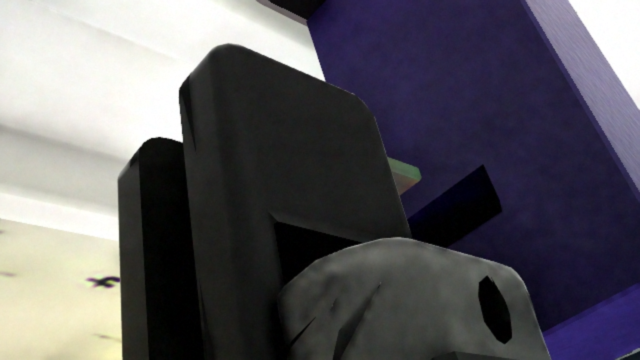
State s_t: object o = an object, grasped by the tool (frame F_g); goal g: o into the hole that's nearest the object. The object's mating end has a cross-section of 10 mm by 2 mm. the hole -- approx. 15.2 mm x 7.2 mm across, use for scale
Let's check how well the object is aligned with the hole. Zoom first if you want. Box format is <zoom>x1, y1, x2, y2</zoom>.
<zoom>280, 80, 510, 310</zoom>
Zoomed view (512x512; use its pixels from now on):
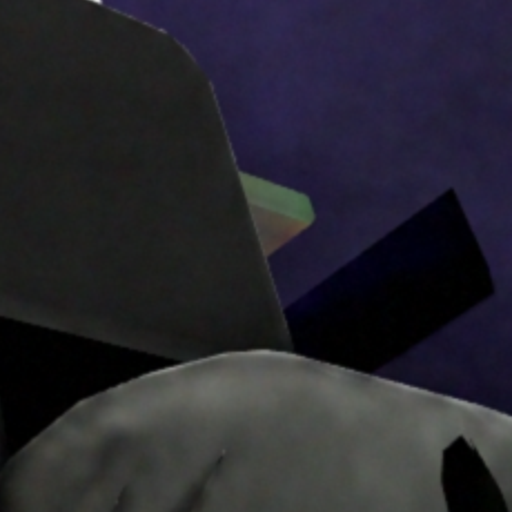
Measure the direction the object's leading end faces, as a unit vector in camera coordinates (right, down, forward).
[0.74, 0.22, 0.63]
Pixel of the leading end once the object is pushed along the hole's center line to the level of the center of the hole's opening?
(306, 270)
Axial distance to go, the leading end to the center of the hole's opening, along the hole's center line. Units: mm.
5.0 mm
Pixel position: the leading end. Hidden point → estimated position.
(253, 253)
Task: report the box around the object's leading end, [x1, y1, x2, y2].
[194, 195, 317, 308]
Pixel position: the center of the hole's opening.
(376, 305)
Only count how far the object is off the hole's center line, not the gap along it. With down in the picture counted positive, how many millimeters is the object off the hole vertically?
-0.8 mm
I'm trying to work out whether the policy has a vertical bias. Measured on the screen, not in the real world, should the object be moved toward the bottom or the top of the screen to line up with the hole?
Bottom
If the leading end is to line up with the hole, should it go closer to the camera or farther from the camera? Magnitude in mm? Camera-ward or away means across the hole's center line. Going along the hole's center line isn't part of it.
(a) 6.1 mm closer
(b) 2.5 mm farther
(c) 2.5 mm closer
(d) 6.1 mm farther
a
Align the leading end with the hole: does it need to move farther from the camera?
No
